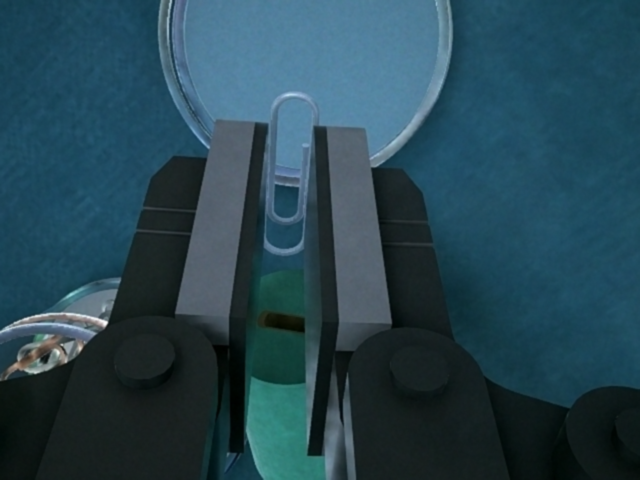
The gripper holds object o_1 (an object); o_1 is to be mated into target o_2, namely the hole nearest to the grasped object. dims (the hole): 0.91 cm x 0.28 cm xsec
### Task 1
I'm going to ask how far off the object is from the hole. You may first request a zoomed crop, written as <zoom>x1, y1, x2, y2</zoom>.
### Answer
<zoom>110, 0, 490, 380</zoom>
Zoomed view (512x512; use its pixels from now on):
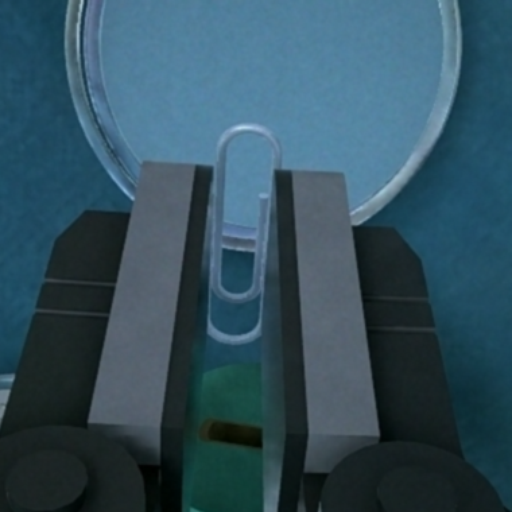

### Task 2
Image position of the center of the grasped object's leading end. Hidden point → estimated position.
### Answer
[233, 343]

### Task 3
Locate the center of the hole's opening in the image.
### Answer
[245, 435]

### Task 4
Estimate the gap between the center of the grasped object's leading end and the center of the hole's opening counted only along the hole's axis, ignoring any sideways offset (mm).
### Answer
12 mm

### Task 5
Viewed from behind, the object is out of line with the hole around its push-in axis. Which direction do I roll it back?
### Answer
Clockwise

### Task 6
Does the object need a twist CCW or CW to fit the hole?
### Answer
It needs a 13° twist CW.

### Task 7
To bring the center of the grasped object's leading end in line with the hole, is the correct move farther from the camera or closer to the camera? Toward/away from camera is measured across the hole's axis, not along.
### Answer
closer

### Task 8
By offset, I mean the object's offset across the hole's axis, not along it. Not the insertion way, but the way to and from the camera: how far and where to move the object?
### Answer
4 mm closer to the camera

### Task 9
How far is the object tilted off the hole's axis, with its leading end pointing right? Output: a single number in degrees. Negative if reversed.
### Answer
-9

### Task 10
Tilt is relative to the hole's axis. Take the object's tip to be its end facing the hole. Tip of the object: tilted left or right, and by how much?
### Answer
Left by 9°

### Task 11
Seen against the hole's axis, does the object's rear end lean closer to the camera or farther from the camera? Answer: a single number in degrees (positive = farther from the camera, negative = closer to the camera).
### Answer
5

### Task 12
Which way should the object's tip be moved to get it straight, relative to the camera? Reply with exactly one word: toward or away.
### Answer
away

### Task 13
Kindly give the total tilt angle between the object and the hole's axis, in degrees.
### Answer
10 degrees
